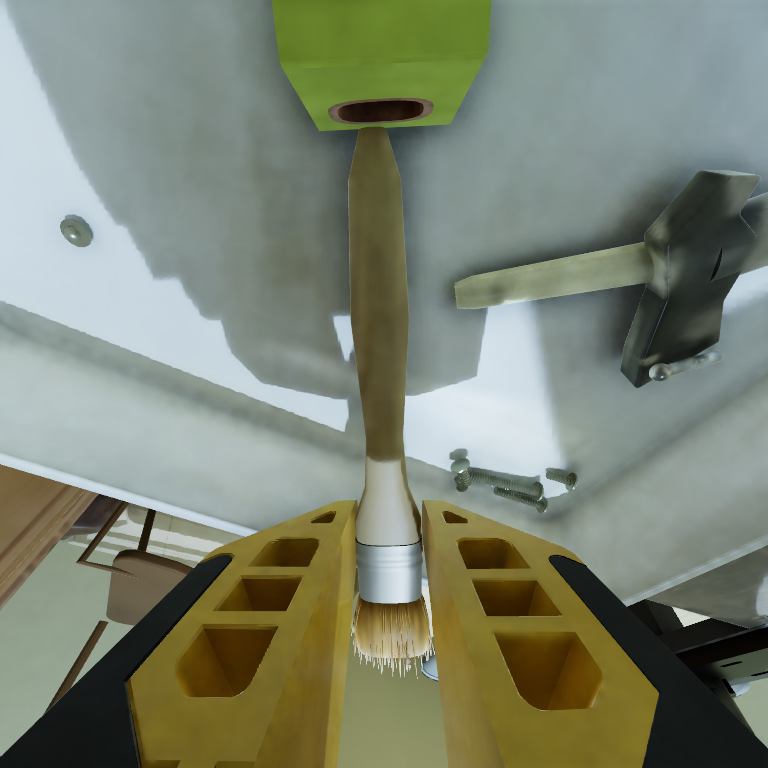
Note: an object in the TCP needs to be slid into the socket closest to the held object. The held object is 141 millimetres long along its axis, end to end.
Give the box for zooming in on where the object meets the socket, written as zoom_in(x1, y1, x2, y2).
zoom_in(240, 50, 540, 350)
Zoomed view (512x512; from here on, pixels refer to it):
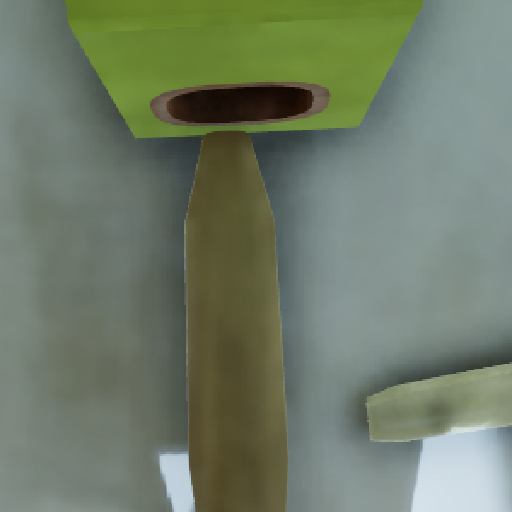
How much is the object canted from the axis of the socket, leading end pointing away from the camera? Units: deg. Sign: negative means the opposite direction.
4
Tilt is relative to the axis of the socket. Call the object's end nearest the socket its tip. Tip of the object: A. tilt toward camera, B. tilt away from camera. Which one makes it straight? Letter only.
A
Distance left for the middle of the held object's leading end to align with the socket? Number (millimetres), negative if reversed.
-2
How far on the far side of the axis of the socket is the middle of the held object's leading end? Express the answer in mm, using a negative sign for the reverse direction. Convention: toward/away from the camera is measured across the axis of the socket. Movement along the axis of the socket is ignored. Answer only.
3
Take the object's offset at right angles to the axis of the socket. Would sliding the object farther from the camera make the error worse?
Yes
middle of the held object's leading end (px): [226, 138]
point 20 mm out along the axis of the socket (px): [247, 322]
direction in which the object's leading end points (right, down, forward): [-0.04, -0.95, -0.32]
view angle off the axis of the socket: 73°
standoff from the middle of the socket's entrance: 2 mm
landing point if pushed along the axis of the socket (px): [225, 115]
